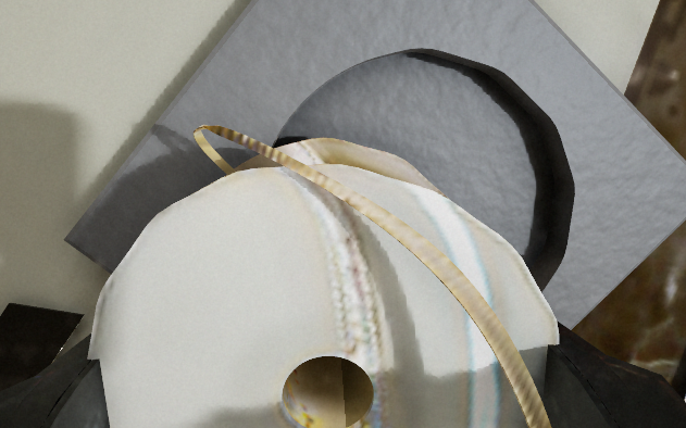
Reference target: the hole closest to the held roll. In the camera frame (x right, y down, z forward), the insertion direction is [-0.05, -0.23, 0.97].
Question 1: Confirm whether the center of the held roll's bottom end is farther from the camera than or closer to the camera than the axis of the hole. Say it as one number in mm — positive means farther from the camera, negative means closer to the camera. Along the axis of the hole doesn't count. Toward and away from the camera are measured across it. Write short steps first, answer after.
Leading end at x=327, y=291, hole at x=417, y=216
Gap along the axis ≈ 3.4 mm
Pushed straight in, it lands at x=327, y=286
Its miss has a component of 37.1 px farther from the camera
Scale that way ≈ 3.73 px/mm
Offset = 37.1 / 3.73 = 9.9 mm
So: 9.9
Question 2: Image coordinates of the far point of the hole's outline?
x=459, y=352
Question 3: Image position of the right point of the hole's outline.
x=572, y=164
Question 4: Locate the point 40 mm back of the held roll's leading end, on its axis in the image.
x=330, y=385
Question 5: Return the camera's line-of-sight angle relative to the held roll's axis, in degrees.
23°
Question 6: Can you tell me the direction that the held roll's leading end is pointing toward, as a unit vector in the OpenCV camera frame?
[-0.04, -0.23, 0.97]
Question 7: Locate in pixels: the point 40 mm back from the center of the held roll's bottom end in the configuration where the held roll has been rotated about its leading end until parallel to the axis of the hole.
x=331, y=385
